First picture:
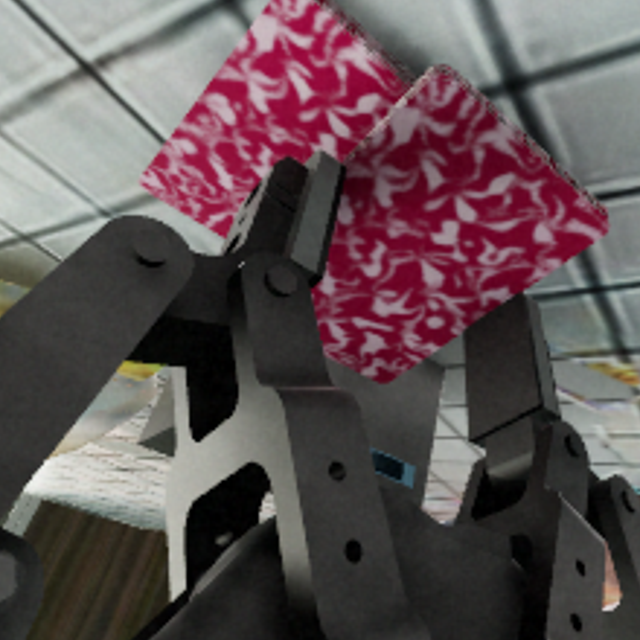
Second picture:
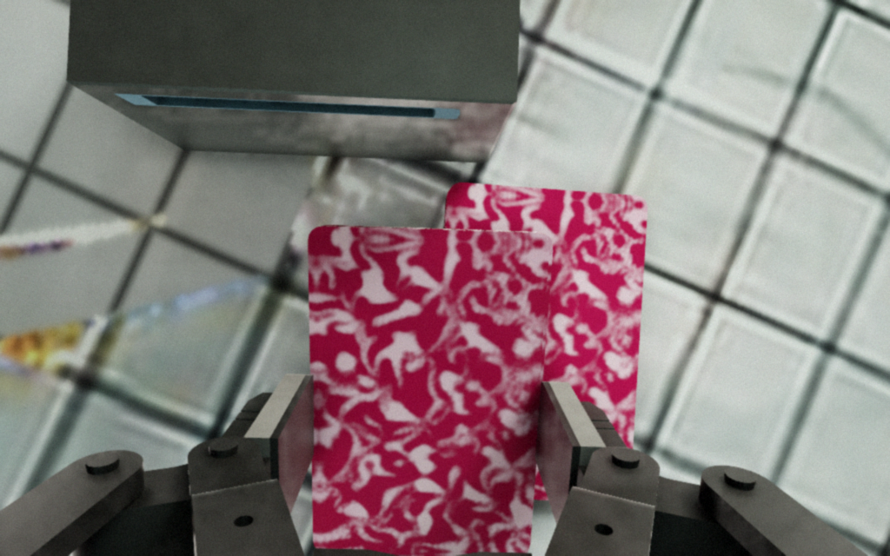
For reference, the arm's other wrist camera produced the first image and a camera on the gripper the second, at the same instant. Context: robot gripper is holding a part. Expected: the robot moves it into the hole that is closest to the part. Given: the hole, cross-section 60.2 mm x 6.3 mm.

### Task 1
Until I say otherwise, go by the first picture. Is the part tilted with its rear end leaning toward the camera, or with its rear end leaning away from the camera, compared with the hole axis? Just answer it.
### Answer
away
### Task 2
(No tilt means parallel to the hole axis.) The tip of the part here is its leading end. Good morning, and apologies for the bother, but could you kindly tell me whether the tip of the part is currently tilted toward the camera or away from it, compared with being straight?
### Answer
Toward
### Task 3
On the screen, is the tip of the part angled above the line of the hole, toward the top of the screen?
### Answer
No
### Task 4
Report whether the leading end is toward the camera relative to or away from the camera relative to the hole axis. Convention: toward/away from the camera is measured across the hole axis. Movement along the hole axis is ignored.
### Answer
toward
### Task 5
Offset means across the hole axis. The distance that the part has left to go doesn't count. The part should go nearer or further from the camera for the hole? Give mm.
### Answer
Further, 12.0 mm.
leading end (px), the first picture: (308, 341)
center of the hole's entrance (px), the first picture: (335, 443)
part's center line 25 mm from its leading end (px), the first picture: (358, 299)
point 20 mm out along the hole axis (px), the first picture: (370, 434)
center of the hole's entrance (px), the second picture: (292, 106)
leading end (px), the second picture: (432, 227)
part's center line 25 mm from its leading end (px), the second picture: (429, 327)
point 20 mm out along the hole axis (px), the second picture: (288, 201)
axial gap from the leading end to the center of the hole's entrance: 22.5 mm
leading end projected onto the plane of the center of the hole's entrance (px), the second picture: (435, 133)
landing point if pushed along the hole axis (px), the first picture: (273, 360)
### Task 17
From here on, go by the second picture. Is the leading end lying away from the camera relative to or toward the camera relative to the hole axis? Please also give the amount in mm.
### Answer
13.5 mm away
